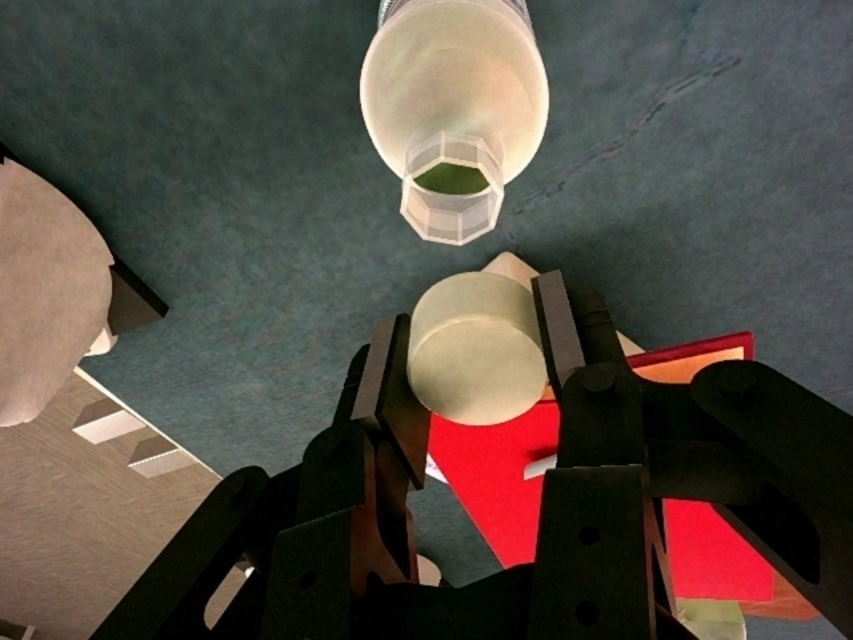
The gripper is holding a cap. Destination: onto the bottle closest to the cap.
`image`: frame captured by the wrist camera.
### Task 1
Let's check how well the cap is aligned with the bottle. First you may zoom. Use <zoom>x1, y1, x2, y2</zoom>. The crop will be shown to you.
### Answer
<zoom>290, 80, 620, 410</zoom>
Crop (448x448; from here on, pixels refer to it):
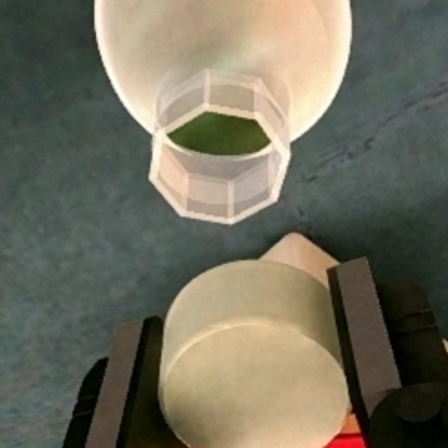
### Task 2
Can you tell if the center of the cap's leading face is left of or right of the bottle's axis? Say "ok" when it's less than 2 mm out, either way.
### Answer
Right
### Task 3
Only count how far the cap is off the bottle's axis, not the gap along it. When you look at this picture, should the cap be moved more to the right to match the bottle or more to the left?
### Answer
left
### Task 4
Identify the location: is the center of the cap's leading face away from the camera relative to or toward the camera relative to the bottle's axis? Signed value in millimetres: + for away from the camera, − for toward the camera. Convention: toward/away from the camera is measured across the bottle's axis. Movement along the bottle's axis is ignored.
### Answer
+18
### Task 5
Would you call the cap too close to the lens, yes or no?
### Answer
No
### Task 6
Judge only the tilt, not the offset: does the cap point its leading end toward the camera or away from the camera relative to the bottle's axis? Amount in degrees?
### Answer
10 deg away
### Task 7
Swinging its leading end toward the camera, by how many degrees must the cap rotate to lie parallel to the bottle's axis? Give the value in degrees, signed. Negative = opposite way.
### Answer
+10
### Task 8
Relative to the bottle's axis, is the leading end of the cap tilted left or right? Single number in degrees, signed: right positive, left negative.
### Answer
0
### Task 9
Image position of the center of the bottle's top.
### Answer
(218, 167)
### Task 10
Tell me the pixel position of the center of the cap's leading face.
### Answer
(254, 339)
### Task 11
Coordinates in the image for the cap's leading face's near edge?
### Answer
(255, 259)
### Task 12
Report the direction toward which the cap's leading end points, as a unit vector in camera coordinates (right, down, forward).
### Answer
[0.06, -0.55, 0.83]
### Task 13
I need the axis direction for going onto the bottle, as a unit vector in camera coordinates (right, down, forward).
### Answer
[0.05, -0.70, 0.72]
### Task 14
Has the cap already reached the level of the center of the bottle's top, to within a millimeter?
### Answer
No
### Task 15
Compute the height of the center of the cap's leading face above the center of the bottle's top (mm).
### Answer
27
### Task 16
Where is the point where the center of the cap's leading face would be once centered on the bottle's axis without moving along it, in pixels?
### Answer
(215, 260)
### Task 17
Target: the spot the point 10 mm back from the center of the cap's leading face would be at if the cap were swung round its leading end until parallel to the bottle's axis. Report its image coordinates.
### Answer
(255, 382)
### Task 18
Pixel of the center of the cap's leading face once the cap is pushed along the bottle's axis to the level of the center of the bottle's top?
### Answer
(252, 244)
